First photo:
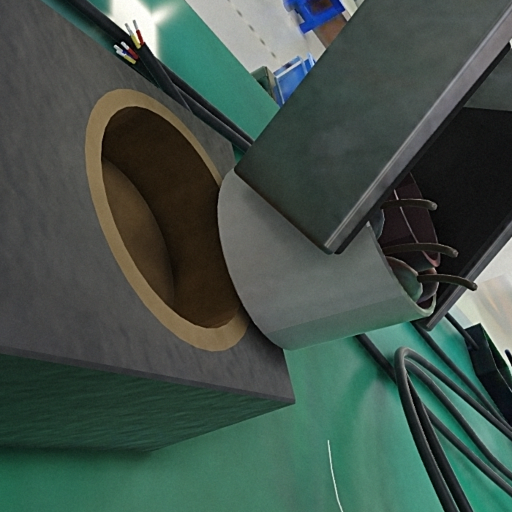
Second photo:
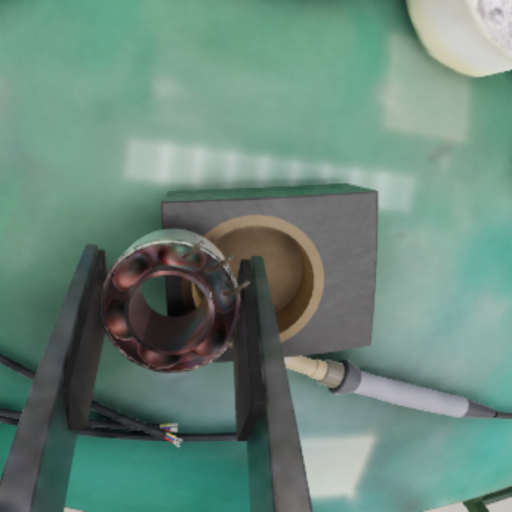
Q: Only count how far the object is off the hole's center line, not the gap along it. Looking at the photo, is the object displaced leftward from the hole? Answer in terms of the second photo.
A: Yes
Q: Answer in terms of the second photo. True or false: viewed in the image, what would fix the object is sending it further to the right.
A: True
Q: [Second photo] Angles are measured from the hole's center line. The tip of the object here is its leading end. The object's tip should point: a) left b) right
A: b
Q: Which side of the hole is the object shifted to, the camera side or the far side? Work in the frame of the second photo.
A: The camera side, 5 mm.
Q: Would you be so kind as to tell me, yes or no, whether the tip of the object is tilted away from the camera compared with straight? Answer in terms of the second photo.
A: Yes
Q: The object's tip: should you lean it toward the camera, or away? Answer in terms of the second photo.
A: toward
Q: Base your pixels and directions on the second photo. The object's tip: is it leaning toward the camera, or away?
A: away
